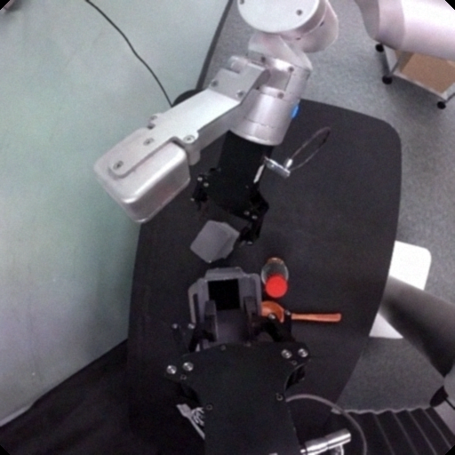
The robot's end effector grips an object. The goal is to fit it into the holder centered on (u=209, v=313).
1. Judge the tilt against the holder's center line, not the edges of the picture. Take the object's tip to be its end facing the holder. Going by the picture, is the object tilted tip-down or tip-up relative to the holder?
tip-down

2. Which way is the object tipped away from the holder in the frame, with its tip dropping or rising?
dropping

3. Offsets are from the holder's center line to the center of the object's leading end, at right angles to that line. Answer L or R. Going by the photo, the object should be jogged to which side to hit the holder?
L

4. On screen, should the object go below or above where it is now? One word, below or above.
below

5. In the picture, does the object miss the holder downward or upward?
It misses upward in the picture.

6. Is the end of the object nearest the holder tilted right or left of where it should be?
left

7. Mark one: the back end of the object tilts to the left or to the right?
right

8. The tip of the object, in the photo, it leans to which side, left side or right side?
left
